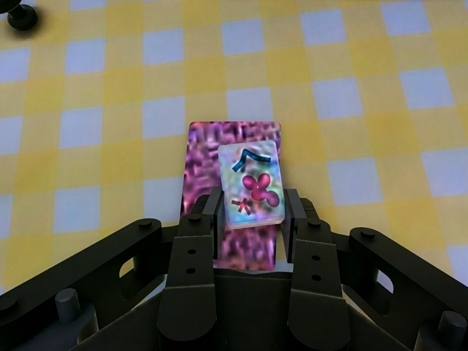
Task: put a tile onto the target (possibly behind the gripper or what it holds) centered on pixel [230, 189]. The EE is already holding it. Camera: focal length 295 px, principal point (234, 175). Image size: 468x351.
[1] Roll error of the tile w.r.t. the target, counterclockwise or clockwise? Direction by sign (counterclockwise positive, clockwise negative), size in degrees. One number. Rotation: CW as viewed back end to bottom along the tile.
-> +9
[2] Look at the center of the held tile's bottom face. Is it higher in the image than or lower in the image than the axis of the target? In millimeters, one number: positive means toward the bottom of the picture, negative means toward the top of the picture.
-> +0.7
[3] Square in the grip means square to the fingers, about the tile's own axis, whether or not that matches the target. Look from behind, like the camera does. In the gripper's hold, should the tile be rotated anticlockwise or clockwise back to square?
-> It should be rotated clockwise by 9 degrees.
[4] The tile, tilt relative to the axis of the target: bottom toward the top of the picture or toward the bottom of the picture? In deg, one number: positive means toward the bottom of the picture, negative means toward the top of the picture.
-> 0
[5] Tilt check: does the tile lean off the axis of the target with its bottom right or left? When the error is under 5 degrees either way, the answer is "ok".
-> ok
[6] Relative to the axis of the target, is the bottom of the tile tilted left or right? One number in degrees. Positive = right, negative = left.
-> 0
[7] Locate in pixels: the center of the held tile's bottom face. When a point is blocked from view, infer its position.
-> (251, 189)
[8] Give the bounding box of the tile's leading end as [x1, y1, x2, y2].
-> [221, 151, 283, 230]
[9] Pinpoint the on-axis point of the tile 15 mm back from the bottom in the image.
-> (251, 183)
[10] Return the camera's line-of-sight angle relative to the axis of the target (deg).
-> 13 degrees
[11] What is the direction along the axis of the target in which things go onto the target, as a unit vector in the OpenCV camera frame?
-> [0.06, 0.26, 0.96]
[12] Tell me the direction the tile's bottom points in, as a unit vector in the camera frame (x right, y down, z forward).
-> [0.06, 0.27, 0.96]
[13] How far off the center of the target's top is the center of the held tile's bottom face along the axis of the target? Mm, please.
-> Can't tell exactly from nearly end-on: about 1 to 19 mm. A side view would settle it.
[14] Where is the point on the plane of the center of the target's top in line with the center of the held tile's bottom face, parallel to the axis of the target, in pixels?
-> (251, 190)
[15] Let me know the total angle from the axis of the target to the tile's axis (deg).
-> 1 degree
